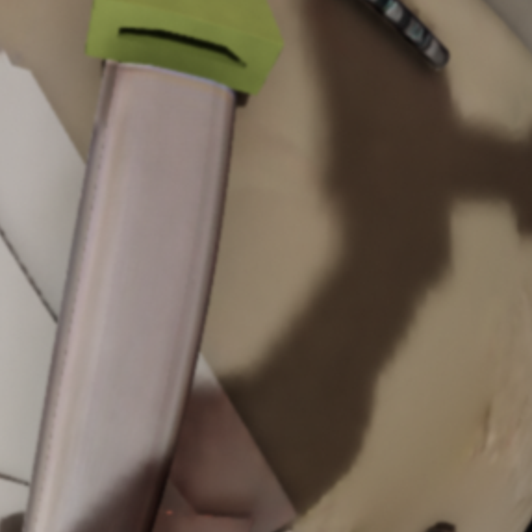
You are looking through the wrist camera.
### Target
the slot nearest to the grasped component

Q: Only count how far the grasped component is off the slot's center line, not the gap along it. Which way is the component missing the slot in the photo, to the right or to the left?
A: It's missing it to the left.
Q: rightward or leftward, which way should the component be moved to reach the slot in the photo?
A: rightward
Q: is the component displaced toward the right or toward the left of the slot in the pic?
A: toward the left
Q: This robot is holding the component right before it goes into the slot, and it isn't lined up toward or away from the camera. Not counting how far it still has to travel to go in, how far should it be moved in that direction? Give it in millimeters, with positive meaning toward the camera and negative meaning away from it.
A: +1.1 mm
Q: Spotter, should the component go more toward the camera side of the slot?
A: Yes
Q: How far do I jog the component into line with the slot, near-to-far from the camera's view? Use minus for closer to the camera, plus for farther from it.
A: -1.1 mm
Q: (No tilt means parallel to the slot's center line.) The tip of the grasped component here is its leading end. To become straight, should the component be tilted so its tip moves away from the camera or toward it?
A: It should be tilted so its tip moves away from the camera.
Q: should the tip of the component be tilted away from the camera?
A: yes
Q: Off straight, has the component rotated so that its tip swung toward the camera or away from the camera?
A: Toward the camera
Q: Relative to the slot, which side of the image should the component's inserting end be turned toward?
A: Left
